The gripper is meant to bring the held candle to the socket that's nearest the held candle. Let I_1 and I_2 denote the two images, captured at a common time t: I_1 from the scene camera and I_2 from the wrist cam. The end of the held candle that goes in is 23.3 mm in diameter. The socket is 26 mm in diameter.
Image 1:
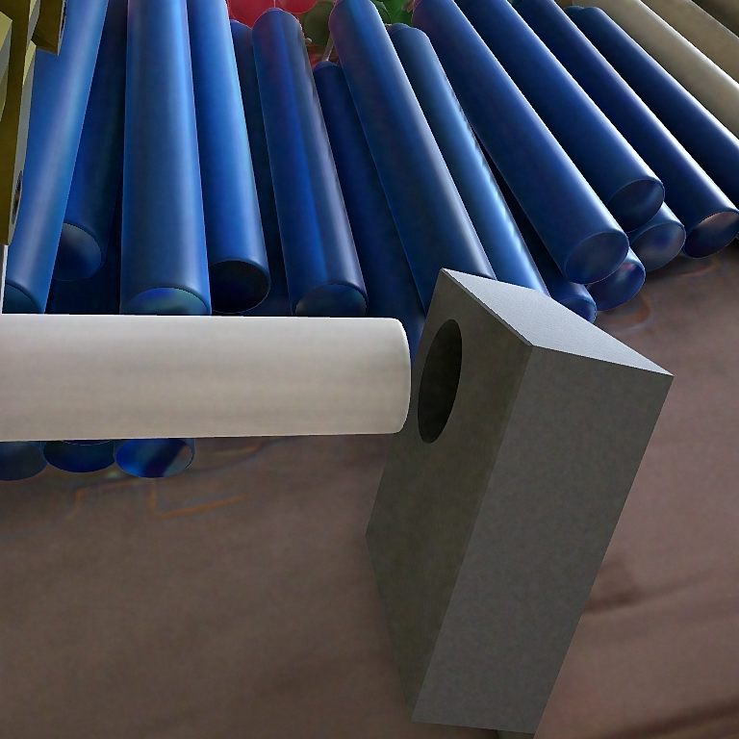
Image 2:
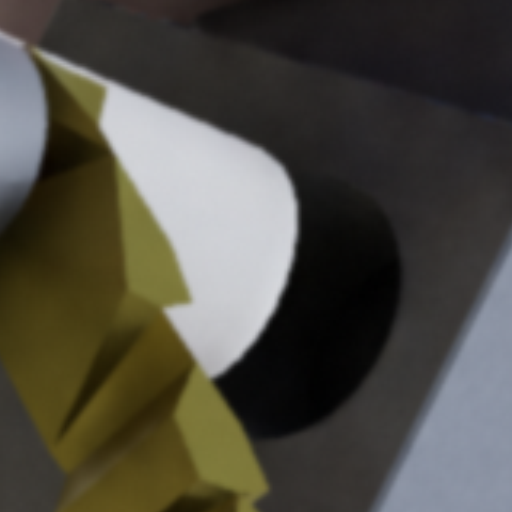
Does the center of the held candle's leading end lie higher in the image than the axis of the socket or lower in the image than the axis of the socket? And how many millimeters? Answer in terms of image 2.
0.1 mm higher
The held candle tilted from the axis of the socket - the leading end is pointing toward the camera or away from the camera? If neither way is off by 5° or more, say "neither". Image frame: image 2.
Toward
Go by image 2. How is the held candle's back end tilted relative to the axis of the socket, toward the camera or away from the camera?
Away
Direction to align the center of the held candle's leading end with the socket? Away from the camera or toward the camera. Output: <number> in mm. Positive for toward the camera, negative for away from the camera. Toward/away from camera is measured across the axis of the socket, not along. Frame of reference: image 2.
0.6
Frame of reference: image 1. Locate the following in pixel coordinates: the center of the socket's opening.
(438, 381)
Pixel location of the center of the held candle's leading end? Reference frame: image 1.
(398, 375)
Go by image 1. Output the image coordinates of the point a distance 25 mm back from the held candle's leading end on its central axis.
(274, 376)
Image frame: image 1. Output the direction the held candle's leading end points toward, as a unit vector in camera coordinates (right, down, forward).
[0.98, 0.00, 0.20]
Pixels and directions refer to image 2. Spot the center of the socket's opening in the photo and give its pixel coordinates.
(279, 304)
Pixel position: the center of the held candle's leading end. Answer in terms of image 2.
(214, 269)
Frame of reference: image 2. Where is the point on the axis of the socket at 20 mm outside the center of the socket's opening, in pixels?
(131, 228)
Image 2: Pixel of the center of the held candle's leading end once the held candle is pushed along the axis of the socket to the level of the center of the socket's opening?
(276, 300)
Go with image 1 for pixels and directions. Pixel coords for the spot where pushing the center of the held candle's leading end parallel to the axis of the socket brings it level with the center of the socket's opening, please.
(437, 383)
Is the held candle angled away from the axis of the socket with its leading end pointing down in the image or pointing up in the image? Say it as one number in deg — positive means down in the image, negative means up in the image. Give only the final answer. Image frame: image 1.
-11
